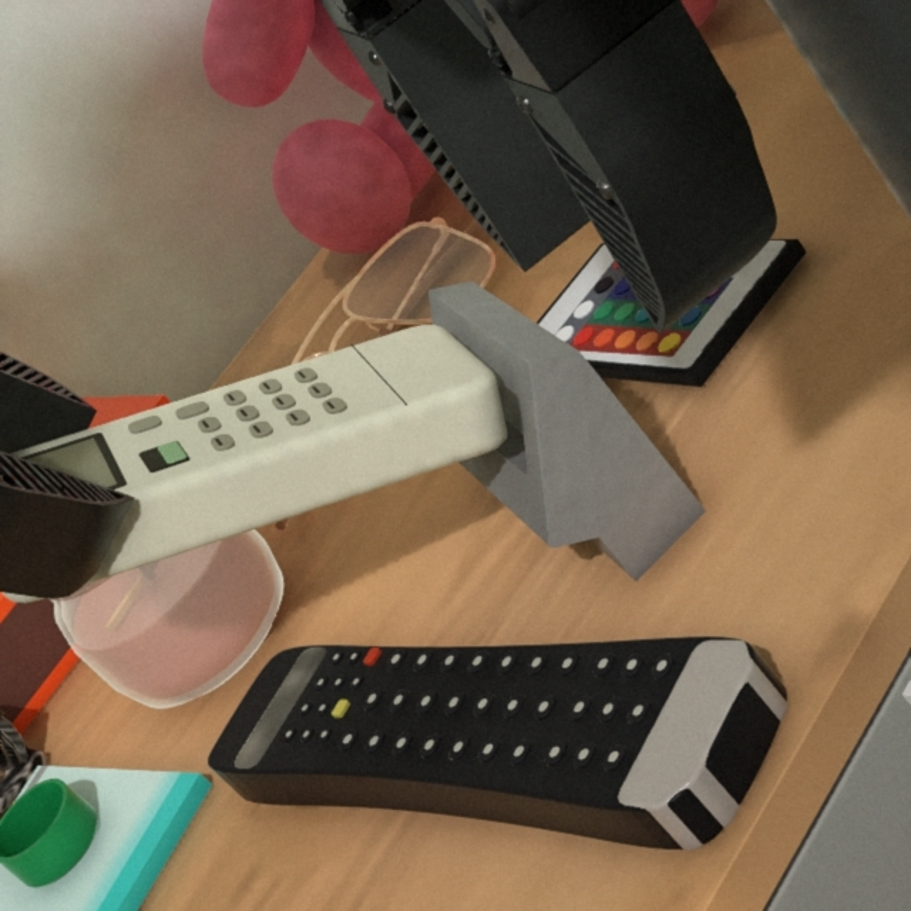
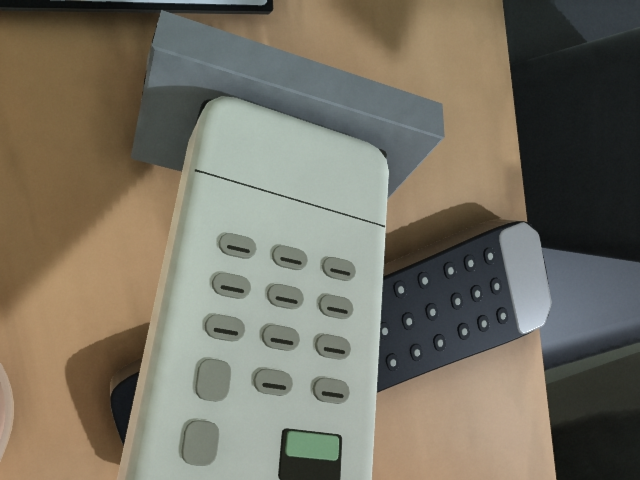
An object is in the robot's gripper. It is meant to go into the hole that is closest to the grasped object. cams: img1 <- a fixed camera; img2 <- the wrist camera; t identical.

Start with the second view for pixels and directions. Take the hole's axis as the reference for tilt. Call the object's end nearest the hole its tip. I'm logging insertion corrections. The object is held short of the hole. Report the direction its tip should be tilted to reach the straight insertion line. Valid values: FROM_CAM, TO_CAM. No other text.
FROM_CAM
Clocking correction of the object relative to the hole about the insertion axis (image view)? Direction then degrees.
CCW 3 deg
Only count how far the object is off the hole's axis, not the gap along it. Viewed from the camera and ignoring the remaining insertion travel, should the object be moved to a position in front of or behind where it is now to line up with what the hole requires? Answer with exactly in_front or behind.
behind
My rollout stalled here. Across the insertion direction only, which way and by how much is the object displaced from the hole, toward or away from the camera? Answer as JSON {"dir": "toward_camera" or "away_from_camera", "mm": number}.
{"dir": "toward_camera", "mm": 8.6}
